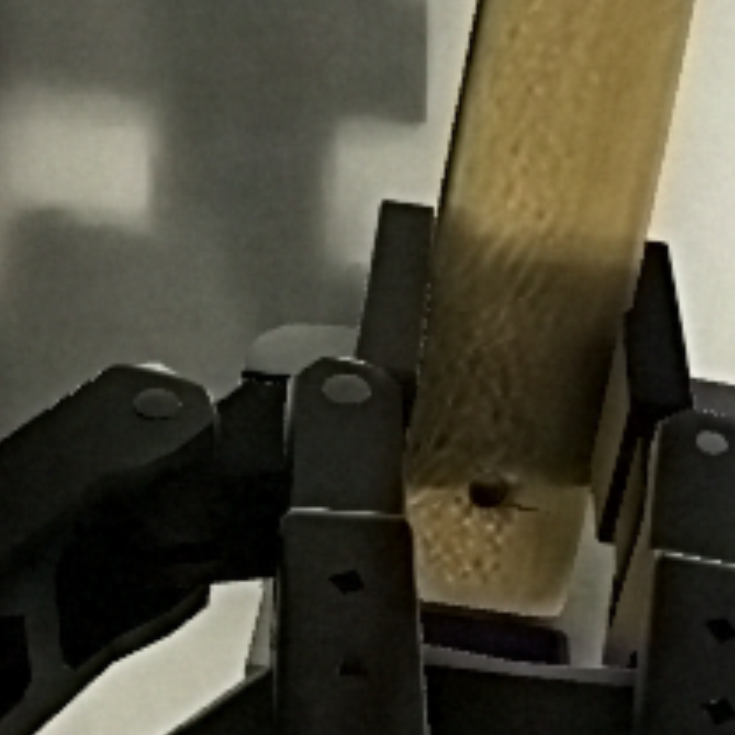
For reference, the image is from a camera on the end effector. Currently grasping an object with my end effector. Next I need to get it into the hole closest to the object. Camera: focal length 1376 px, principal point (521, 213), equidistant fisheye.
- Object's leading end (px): (468, 591)
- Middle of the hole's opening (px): (458, 645)
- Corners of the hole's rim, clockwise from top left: (361, 603), (557, 631), (561, 687), (353, 658)
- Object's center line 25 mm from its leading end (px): (501, 430)
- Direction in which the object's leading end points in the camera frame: [-0.18, 0.93, 0.31]
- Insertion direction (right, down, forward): [-0.18, 0.92, 0.36]
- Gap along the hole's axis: 2.6 mm
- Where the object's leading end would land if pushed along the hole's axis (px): (465, 606)
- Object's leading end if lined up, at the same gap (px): (461, 630)

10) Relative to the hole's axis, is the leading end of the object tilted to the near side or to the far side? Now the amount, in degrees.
3 degrees to the near side

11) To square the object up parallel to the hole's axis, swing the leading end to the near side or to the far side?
Far side

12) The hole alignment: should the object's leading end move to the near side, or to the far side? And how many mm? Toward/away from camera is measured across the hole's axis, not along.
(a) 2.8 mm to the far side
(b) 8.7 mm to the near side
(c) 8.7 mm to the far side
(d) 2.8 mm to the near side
b

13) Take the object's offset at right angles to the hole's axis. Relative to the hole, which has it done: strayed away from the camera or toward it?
away
